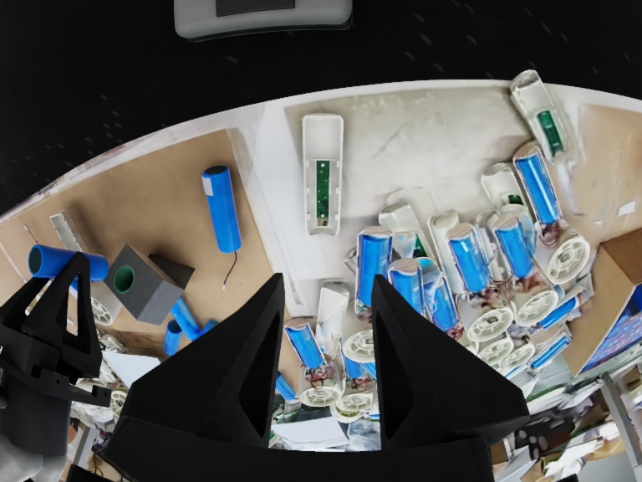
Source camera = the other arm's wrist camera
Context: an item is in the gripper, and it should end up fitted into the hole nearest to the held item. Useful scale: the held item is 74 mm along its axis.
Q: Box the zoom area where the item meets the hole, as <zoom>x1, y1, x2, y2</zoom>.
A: <zoom>30, 200, 190, 360</zoom>
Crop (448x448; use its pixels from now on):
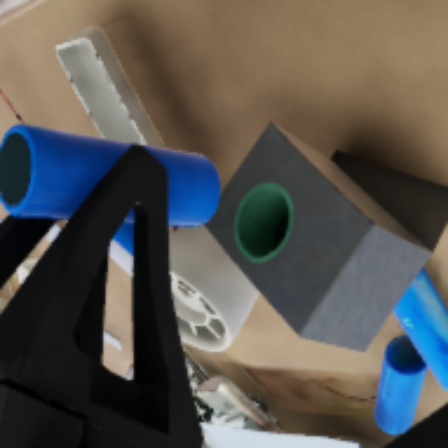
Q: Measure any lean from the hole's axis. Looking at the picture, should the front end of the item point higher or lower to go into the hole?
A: lower
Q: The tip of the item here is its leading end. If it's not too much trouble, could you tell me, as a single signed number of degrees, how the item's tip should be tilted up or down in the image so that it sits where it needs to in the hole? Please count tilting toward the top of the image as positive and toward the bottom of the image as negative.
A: -13°
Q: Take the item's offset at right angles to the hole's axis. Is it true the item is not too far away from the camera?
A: No
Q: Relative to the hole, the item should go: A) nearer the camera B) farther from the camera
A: A
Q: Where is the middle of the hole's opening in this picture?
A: (262, 222)
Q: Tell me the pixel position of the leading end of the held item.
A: (198, 191)
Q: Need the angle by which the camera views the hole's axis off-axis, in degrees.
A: 42
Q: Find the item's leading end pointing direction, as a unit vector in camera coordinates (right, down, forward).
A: [0.02, 0.14, 0.99]
